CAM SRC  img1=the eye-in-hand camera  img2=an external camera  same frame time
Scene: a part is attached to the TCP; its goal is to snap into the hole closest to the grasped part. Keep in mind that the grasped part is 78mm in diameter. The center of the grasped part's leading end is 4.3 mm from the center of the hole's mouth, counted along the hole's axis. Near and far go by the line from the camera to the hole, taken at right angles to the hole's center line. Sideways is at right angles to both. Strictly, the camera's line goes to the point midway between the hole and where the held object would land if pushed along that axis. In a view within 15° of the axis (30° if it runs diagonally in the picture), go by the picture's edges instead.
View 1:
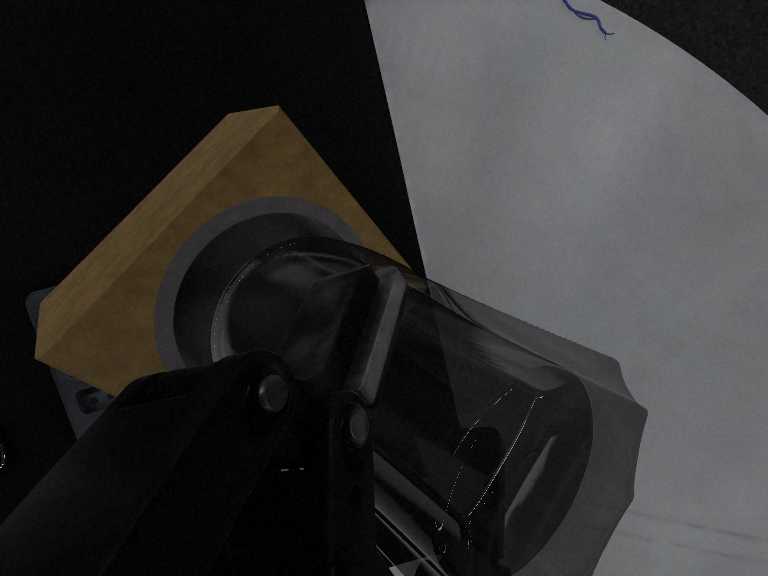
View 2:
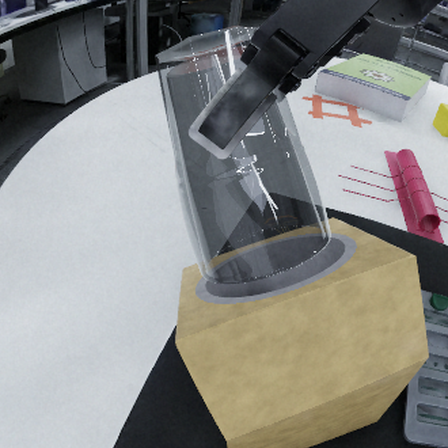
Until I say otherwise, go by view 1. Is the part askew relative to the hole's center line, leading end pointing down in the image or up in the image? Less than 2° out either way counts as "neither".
neither
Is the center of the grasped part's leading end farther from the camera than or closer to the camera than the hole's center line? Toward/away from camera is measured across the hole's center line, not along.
farther
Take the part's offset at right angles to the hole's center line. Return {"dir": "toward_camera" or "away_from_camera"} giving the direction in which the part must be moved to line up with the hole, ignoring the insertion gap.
{"dir": "toward_camera"}
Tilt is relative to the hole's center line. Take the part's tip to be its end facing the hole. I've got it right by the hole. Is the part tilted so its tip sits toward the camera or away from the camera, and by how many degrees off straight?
Tip away from the camera, 4°
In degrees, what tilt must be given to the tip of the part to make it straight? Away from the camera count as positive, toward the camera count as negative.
-4°
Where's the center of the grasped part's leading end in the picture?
[308, 328]
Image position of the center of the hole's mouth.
[280, 311]
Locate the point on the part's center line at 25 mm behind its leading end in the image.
[336, 348]
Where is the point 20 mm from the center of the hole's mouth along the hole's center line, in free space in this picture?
[302, 328]
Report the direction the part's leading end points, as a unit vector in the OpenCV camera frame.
[-0.56, -0.21, 0.80]
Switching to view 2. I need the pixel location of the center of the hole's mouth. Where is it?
[274, 262]
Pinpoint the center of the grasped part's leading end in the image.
[265, 250]
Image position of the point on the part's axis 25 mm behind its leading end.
[253, 210]
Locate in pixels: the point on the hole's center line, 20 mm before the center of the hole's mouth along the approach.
[264, 228]
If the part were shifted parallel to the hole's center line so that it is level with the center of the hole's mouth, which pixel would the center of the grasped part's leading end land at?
[267, 257]
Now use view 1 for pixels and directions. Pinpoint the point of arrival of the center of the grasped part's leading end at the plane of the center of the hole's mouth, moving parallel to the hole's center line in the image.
[303, 325]
